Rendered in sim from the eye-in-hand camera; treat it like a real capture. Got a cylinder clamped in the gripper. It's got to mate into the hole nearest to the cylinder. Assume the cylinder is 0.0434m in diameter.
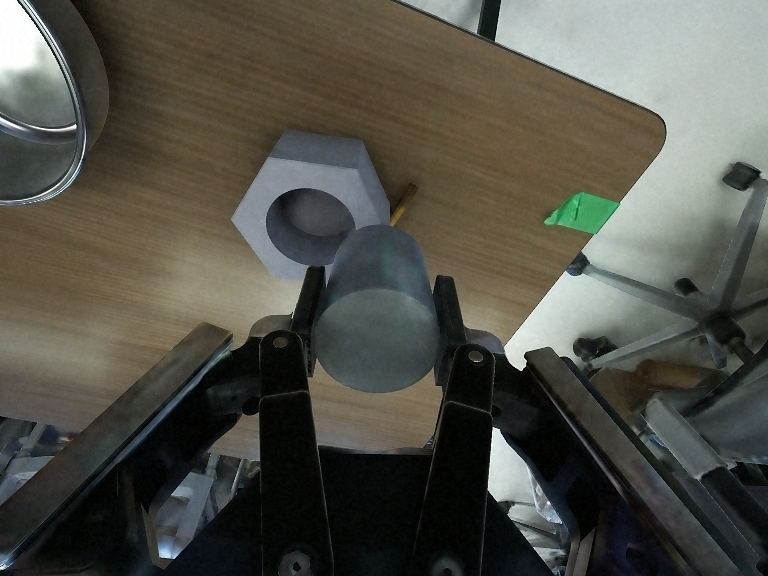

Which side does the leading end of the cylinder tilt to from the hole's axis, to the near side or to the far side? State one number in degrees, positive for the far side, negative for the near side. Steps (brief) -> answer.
Leading end at (379, 267)
50 mm back along its center line: (377, 325)
If it were straight, that would be at (376, 346)
The difference has a component of 18.4 px to the near side
At about 1.9 px/mm, that's 18.4 / 1.9 = 9.7 mm
Its rear end leans asin(9.7 / 50) = 11° that way, so its leading end points to the far side
Answer: +11
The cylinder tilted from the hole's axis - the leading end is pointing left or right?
Right
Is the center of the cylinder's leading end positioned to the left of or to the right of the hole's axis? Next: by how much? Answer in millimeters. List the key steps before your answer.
Leading end at (379, 267), hole at (311, 229)
Gap along the axis ≈ 29.2 mm
Pushed straight in, it lands at (381, 235)
Its miss has a component of 69.7 px right
Scale that way ≈ 1.89 px/mm
Offset = 69.7 / 1.89 = 36.9 mm
Answer: Right, 36.9 mm
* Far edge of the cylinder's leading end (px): (371, 306)
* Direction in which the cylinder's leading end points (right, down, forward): [0.00, -0.47, 0.88]
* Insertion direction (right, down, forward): [0.01, -0.63, 0.77]
